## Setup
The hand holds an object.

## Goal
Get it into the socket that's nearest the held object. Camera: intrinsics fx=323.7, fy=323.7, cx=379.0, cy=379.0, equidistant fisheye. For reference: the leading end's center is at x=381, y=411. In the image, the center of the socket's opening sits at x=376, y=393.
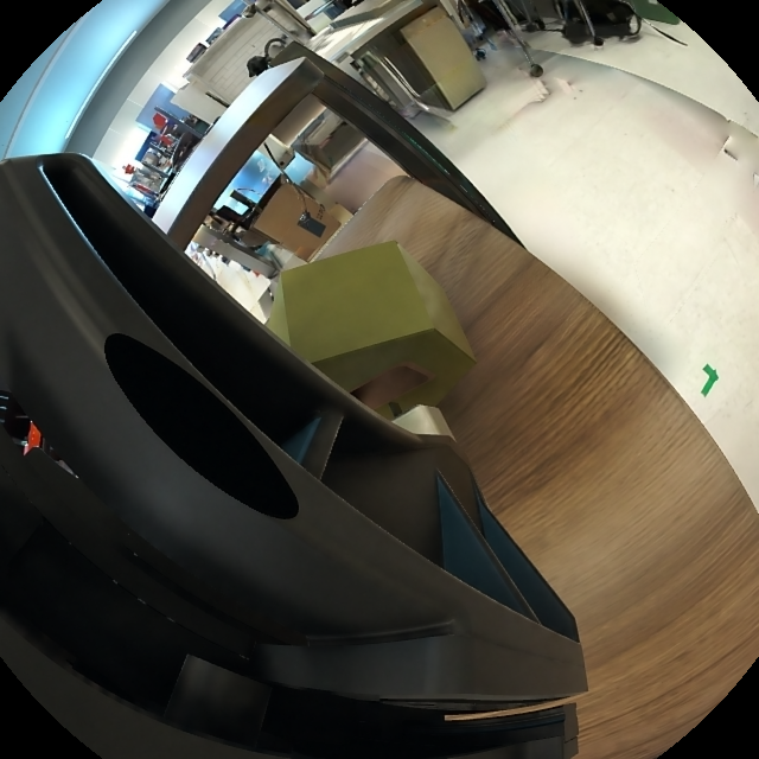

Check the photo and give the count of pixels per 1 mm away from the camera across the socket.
0.9
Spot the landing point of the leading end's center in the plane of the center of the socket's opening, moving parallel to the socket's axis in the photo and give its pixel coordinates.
x=375, y=393
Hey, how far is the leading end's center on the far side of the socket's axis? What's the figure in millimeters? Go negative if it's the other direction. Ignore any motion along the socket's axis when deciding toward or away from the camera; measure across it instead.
0
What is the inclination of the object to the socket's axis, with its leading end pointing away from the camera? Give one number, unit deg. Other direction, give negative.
1.3
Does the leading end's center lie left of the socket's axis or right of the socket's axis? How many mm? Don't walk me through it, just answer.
0 mm
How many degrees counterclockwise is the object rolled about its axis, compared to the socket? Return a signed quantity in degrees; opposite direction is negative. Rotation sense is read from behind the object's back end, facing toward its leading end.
0.7
